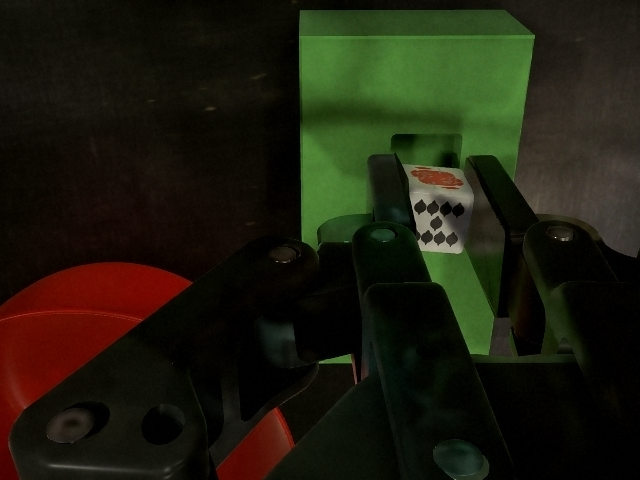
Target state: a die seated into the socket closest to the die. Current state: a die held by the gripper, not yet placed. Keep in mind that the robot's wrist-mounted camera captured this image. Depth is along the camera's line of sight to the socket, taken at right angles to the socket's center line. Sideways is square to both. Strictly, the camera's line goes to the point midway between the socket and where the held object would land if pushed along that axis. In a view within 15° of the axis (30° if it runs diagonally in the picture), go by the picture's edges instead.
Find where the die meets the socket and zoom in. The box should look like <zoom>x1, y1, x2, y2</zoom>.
<zoom>330, 100, 490, 260</zoom>
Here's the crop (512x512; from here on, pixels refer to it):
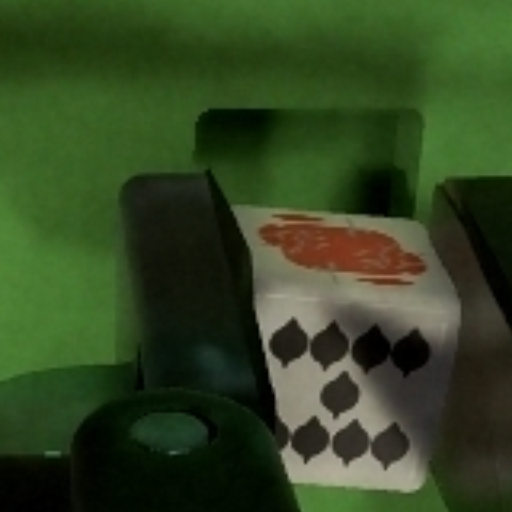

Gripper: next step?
Turn the die 6° counterclockwise, as seen from its rear end. Shift the die 2 mm right and 2 mm toward the camera. Then guide it straight in.

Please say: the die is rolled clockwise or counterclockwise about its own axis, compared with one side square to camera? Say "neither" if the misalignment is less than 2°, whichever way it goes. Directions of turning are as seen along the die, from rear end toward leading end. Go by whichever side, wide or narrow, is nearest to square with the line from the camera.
clockwise

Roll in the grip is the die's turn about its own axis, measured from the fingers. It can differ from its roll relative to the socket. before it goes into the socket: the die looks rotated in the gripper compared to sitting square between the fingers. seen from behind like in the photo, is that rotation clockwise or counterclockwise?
clockwise

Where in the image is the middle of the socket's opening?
[301, 214]

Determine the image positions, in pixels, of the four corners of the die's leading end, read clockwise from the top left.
[218, 198], [426, 215], [387, 400], [188, 384]

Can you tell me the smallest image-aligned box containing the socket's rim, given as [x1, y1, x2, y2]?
[183, 107, 426, 316]

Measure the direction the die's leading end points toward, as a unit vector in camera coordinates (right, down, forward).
[-0.02, -0.48, 0.88]

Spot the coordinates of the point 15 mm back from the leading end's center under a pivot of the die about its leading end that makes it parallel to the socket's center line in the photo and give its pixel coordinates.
[335, 391]

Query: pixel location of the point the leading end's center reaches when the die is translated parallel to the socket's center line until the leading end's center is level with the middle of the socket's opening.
[284, 241]

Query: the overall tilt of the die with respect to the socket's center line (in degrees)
1°
